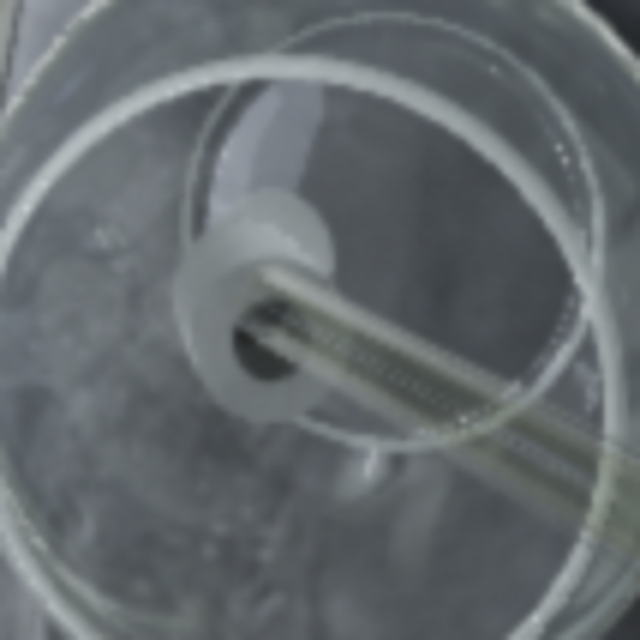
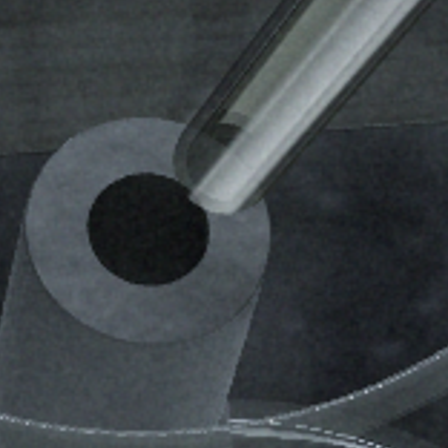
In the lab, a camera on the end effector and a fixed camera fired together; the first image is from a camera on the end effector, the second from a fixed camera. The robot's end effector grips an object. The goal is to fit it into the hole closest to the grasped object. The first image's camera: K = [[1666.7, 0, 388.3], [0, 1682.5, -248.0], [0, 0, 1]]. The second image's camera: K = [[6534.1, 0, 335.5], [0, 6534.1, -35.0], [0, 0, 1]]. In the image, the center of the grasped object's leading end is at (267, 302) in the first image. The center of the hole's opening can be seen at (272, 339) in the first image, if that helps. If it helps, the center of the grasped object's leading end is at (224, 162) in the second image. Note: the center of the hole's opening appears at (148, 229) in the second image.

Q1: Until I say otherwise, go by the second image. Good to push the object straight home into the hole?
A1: Not yet. Tilt the object's back end 5° to the left and 13° further from the camera, pivoting on its leading end. Shift the object 5.5 mm to the left and 5.1 mm nearer to the camera. Then push it straight in.
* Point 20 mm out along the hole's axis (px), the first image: (291, 369)
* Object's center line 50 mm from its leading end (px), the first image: (418, 388)
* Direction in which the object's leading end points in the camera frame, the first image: [-0.43, 0.09, 0.90]
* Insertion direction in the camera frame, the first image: [-0.20, 0.13, 0.97]
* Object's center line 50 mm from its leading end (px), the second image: (300, 69)
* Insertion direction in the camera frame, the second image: [-0.13, 0.43, 0.89]
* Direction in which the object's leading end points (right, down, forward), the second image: [-0.15, 0.20, 0.97]
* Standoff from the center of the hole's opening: 8.9 mm
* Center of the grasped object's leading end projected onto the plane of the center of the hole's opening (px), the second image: (214, 198)
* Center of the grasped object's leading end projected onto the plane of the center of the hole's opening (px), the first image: (259, 291)

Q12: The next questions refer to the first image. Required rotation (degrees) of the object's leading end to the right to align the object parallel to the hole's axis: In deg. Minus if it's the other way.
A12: 14

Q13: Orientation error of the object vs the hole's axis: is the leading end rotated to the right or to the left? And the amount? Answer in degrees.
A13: Left, 14°

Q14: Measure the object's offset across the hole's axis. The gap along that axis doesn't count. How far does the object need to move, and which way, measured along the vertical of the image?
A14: 7.2 mm toward the bottom

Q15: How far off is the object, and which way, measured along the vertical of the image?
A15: 7.2 mm toward the top
